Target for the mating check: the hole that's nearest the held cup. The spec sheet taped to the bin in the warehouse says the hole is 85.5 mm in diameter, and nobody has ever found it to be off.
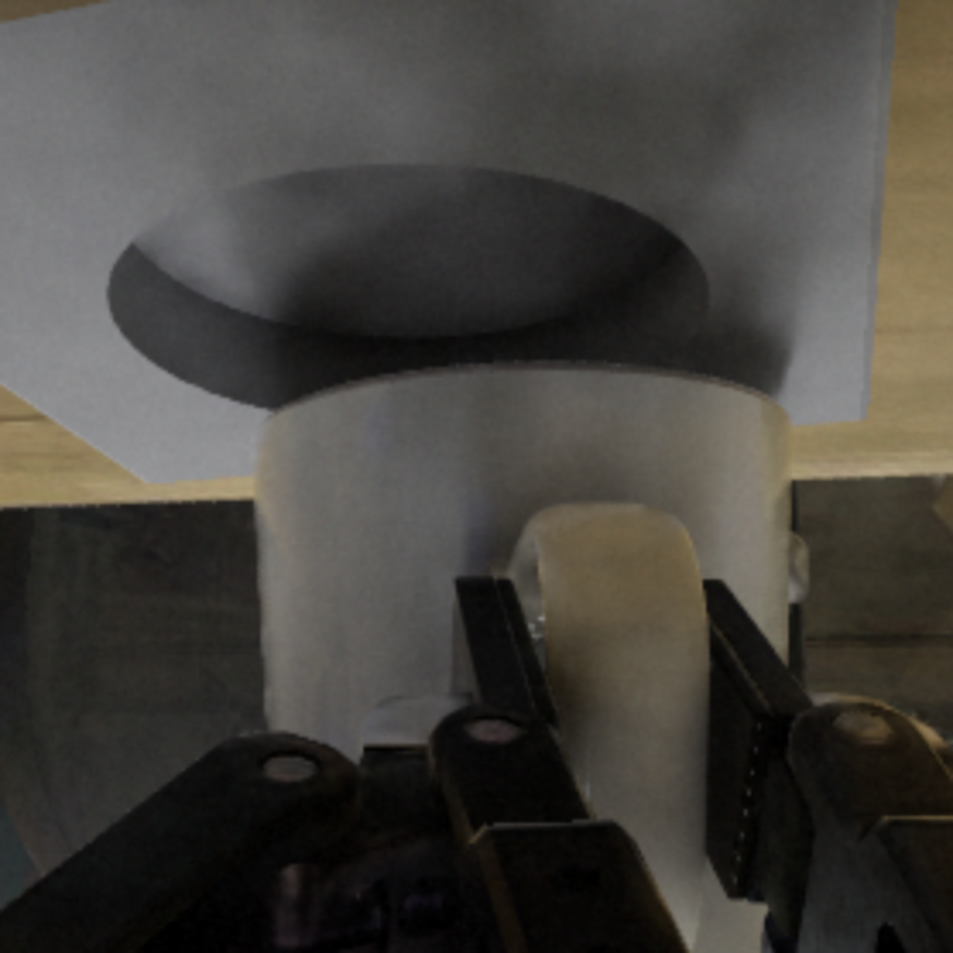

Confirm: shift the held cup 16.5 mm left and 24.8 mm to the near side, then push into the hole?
No. Swing the held cup's rear end 5.8 degrees to the near side, pivoting on its leading end. Then make that move, and slide it straight in.

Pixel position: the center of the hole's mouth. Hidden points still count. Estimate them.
(407, 321)

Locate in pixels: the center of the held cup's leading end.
(516, 437)

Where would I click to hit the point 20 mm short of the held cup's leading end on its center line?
(518, 562)

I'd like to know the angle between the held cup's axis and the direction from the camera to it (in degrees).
76.0 degrees

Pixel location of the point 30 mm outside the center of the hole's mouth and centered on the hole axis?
(405, 521)

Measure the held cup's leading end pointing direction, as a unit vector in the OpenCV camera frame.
[-0.01, -0.99, 0.11]

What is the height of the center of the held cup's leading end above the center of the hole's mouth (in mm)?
8.8 mm

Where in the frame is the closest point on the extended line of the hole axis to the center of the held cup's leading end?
(406, 378)

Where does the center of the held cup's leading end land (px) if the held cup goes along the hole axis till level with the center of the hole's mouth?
(516, 384)

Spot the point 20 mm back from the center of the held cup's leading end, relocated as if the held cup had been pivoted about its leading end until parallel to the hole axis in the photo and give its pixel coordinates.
(517, 559)
